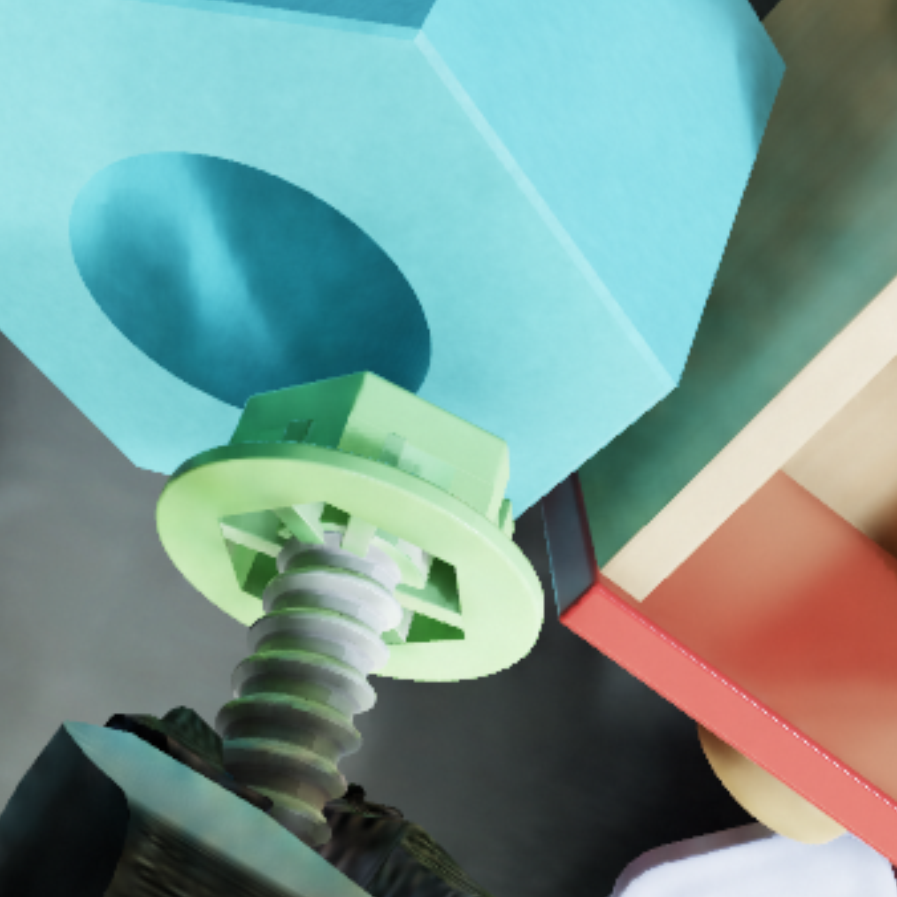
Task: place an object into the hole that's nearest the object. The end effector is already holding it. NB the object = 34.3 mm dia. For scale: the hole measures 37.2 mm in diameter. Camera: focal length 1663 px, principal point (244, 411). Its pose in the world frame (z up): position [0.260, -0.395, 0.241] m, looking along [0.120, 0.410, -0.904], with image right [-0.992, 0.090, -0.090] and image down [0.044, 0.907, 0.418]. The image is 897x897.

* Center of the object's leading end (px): (383, 459)
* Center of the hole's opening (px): (245, 299)
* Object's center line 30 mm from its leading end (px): (278, 758)
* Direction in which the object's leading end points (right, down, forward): [0.33, -0.79, 0.53]
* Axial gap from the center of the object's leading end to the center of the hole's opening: 11.0 mm
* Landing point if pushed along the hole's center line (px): (424, 368)
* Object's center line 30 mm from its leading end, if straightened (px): (253, 747)

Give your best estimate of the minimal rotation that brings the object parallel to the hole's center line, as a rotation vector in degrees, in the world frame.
[1, 3, -2]

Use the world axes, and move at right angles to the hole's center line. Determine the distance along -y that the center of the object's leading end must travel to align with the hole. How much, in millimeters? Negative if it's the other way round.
6.4

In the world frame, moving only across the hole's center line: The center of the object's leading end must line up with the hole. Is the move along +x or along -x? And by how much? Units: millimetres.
+x, 16.6 mm

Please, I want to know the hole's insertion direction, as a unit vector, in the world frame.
[-0.36, -0.44, -0.82]

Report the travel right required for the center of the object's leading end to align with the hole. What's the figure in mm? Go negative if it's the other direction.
-18.0
